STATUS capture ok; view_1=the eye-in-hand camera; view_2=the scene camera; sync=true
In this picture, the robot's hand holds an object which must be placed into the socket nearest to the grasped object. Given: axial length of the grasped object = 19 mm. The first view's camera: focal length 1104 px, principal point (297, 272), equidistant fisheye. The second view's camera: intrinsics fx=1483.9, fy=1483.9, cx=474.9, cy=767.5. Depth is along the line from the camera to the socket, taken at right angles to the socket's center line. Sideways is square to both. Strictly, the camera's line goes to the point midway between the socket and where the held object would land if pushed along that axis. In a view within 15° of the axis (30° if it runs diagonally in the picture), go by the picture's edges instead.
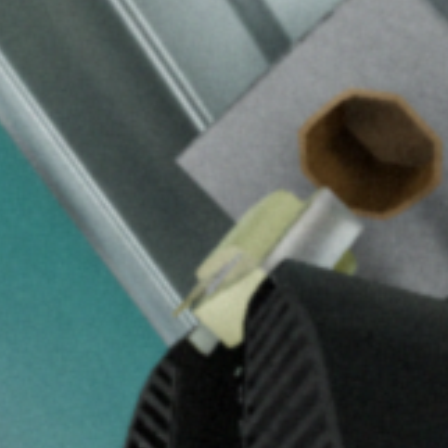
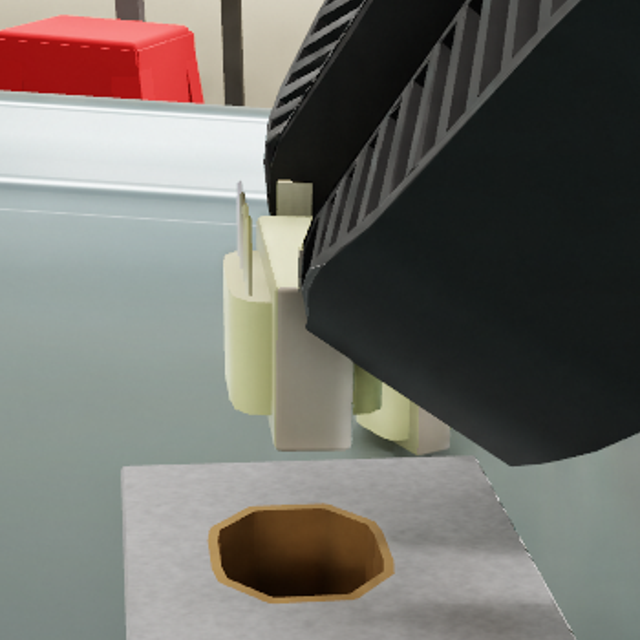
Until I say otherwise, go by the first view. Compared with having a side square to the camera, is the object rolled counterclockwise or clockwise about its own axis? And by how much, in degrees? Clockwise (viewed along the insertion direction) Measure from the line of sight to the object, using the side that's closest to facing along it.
11 deg clockwise
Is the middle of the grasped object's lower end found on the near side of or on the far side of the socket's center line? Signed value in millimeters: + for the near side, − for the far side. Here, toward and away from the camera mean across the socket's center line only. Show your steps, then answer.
The first view: leading end at (308, 229), socket at (368, 156)
The second view: leading end at (302, 409), socket at (300, 550)
Let g be the gap along the axis, d the offset away from the first view's camera, and s the offset to the right in the first view
s ≈ -0.1 mm
In the first view it looks 11.3 mm out along the axis: 0.7 g + 0.71 d = 11.3
In the second view it looks 12.6 mm out along the axis: 0.91 g - 0.41 d + 0.12 s = 12.6
Solving: g = 14.6 mm, d = 1.6 mm
Final answer: -1.6
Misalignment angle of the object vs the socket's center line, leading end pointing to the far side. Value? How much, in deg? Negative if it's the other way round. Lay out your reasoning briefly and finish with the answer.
If it were straight, the object would be seen about 49° from end-on
It's seen about 54° from end-on
Its tail end leans 54 - 49 = 5° to the far side, so its leading end points to the near side
Final answer: -5
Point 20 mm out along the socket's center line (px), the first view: (291, 250)
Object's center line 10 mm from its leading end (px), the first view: (264, 284)
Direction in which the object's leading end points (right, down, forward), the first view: [0.51, -0.66, 0.55]
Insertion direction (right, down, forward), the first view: [0.48, -0.62, 0.62]
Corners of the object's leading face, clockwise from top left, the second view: (256, 370), (327, 370), (352, 453), (274, 454)
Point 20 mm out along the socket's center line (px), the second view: (296, 345)
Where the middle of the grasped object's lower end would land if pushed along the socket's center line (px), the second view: (304, 557)
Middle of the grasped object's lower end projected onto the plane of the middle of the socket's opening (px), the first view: (362, 163)
